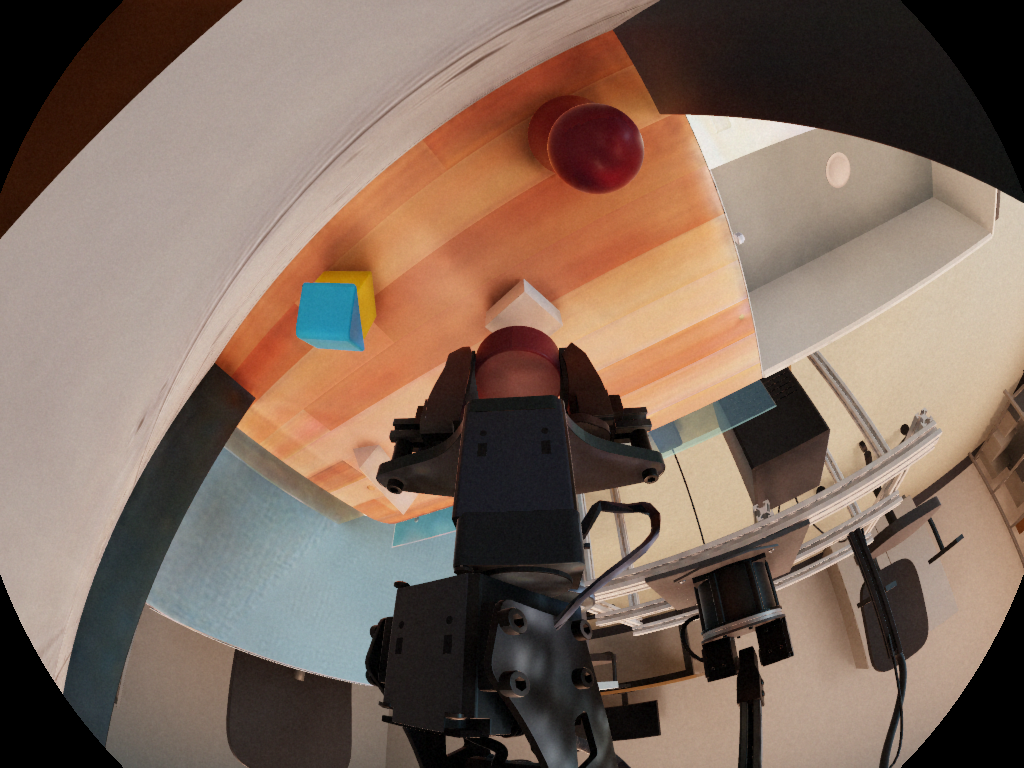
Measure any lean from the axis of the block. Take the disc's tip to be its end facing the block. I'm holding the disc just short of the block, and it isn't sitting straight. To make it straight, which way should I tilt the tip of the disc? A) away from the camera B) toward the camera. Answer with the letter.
B
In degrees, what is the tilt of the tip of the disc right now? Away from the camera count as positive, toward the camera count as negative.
+2°
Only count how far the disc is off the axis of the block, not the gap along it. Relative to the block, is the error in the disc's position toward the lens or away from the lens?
Away from the lens
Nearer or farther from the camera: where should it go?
nearer
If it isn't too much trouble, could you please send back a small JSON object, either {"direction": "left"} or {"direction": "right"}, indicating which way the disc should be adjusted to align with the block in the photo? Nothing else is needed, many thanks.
{"direction": "right"}
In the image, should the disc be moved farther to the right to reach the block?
Yes
